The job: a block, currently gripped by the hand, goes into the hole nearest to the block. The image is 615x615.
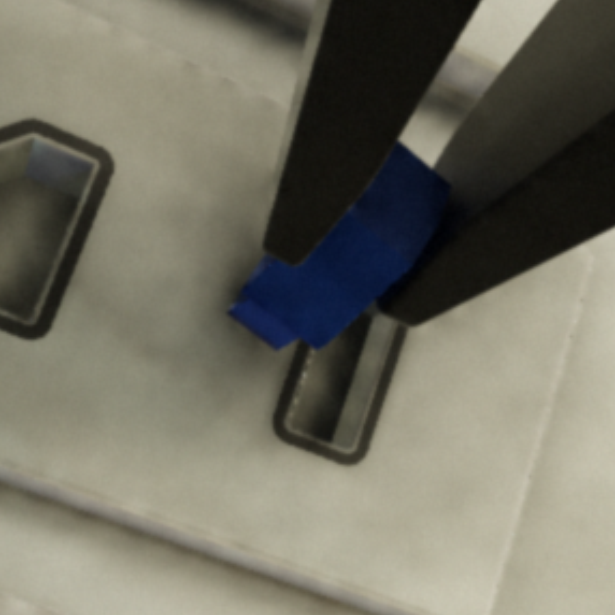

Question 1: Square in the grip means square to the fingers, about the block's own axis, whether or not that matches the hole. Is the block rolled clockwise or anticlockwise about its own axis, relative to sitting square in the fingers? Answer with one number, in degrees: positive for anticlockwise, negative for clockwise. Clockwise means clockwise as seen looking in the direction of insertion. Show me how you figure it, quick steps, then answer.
Across its leading end, its midline runs from [269, 249] to [318, 287]
Square in the fingers, that would run from [266, 254] to [321, 282]
So it's rolled about 12° clockwise
Final answer: -12
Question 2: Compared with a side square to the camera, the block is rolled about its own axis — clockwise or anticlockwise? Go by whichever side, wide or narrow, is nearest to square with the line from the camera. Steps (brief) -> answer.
Across its leading end, its midline runs from [269, 249] to [318, 287]
Square to the camera, that would run from [276, 242] to [312, 294]
So it's rolled about 19° anticlockwise
Final answer: anticlockwise
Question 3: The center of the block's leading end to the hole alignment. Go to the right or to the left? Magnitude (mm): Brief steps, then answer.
Leading end at [294, 268], hole at [346, 358]
Gap along the axis ≈ 3.0 mm
Pushed straight in, it lands at [287, 276]
Its miss has a component of 61.4 px to the left
Scale that way ≈ 8.86 px/mm
Offset = 61.4 / 8.86 = 6.9 mm
Final answer: 6.9 mm right
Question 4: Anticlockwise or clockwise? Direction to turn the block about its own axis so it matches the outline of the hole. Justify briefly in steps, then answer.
Across its leading end, its midline runs from [269, 249] to [318, 287]
Matched to the hole, that would run from [266, 255] to [321, 281]
So it's rolled about 14° clockwise
Final answer: anticlockwise
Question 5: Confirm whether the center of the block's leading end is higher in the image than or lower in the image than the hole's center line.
higher
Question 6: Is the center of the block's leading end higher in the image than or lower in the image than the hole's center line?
higher
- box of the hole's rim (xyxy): [287, 266, 403, 451]
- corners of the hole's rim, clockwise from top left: [342, 266], [403, 293], [351, 451], [287, 425]
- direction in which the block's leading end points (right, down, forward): [-0.52, 0.15, 0.84]
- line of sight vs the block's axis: 28 degrees
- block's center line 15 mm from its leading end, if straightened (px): [332, 226]
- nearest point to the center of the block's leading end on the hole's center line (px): [354, 351]
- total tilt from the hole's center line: 8 degrees
